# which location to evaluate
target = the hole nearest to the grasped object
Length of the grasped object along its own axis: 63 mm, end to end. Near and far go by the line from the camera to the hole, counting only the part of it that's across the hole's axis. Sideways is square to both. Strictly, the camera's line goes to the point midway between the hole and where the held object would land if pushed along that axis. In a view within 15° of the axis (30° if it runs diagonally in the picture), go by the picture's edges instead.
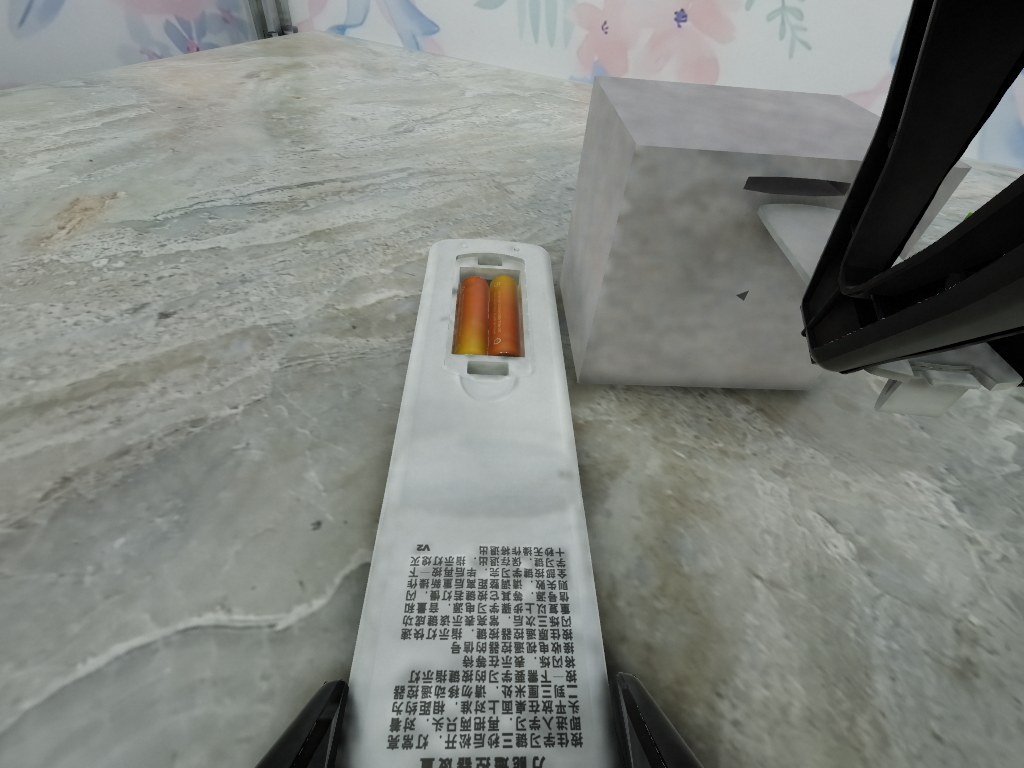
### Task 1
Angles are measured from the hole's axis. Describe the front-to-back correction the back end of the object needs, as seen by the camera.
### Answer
Leaning away from the camera
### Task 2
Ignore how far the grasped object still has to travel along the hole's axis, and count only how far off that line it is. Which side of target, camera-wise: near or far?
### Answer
Far.
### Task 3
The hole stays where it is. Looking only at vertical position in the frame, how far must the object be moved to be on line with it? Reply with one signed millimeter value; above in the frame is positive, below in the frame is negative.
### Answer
+2.5 mm
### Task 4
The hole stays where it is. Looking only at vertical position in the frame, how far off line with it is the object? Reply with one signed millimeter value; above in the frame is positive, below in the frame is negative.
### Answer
-2.5 mm
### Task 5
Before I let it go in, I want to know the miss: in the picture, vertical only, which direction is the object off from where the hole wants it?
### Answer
Down
